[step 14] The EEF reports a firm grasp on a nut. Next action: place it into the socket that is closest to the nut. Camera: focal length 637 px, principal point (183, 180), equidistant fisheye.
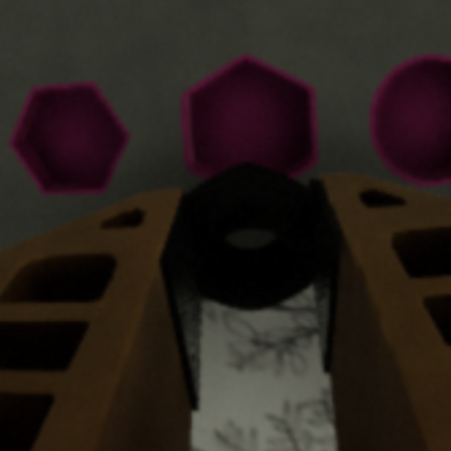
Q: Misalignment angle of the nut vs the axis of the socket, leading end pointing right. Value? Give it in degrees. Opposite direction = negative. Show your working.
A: Leading end at (248, 216)
10 mm back along its center line: (250, 262)
If it were straight, that would be at (247, 237)
The difference has a component of 4.3 px right
At about 7.63 px/mm, that's 4.3 / 7.63 = 0.6 mm
Its rear end leans asin(0.6 / 10) = 3° that way, so its leading end points left
Answer: -3

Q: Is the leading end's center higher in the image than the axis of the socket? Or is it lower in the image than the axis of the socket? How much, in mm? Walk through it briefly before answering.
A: Leading end at (248, 216), socket at (249, 129)
Gap along the axis ≈ 17.2 mm
Pushed straight in, it lands at (250, 189)
Its miss has a component of 60.4 px down in the image
Scale that way ≈ 5.82 px/mm
Offset = 60.4 / 5.82 = 10.4 mm
Answer: lower, 10.4 mm

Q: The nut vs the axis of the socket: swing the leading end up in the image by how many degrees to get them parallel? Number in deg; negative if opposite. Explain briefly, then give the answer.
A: Leading end at (248, 216)
10 mm back along its center line: (250, 262)
If it were straight, that would be at (247, 237)
The difference has a component of 26.5 px down in the image
At about 7.24 px/mm, that's 26.5 / 7.24 = 3.7 mm
Its rear end leans asin(3.7 / 10) = 22° that way, so its leading end points up in the image
Answer: -22

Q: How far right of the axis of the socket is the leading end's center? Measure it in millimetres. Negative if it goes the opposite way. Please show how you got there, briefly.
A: Leading end at (248, 216), socket at (249, 129)
Gap along the axis ≈ 17.2 mm
Pushed straight in, it lands at (250, 189)
Its miss has a component of 1.8 px right
Scale that way ≈ 5.9 px/mm
Offset = 1.8 / 5.9 = 0.3 mm
Answer: 0.3

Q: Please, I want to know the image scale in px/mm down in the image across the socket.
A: 5.9

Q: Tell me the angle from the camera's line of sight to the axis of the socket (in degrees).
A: 8°

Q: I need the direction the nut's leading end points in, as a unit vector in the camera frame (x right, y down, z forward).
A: [0.05, -0.56, 0.83]

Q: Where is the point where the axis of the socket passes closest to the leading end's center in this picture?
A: (247, 145)
